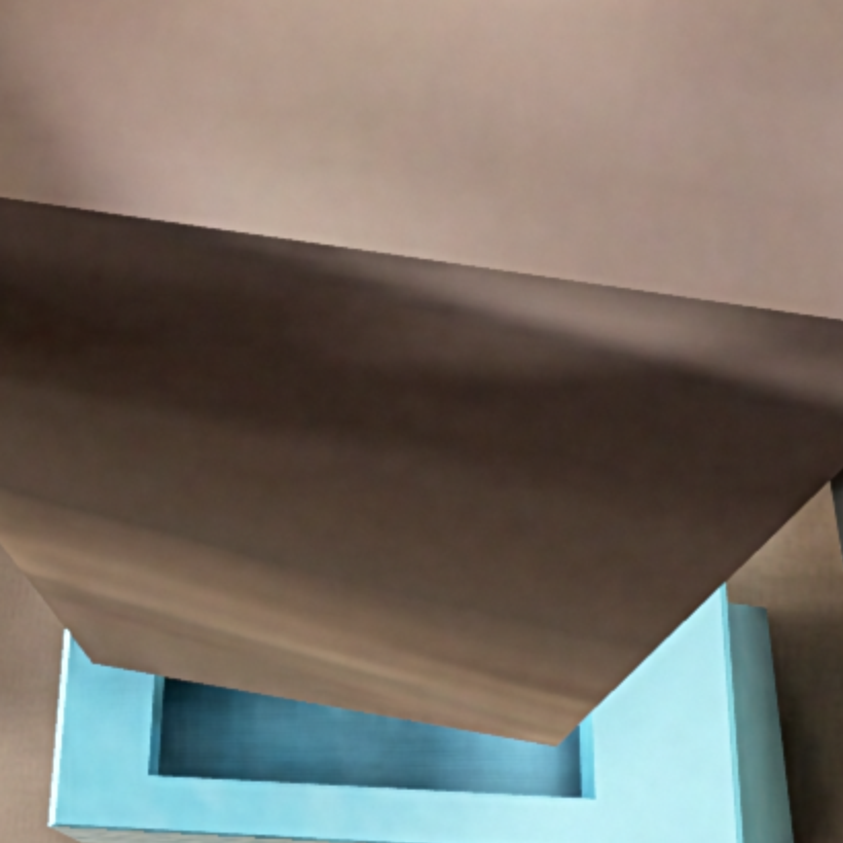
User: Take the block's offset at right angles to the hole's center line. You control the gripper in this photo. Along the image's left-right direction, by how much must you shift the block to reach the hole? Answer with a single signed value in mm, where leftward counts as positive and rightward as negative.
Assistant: -3.5 mm
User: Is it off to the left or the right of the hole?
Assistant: left
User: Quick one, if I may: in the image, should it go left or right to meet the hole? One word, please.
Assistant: right
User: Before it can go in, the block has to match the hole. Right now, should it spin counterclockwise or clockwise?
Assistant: counterclockwise
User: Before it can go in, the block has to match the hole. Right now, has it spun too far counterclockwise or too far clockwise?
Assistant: clockwise
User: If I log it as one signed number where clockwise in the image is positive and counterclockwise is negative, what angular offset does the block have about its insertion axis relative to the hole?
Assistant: 7°
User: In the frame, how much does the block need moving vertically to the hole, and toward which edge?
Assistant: 5.1 mm, toward the bottom edge
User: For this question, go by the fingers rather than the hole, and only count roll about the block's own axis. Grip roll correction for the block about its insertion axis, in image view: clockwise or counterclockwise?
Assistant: counterclockwise
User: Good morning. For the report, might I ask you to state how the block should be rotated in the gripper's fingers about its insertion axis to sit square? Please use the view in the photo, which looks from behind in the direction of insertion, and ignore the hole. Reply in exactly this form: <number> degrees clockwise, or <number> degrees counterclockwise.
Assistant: 8 degrees counterclockwise
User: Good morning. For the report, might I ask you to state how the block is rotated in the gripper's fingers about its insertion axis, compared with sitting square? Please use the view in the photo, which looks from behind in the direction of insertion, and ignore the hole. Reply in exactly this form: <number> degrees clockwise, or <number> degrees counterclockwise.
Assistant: 8 degrees clockwise
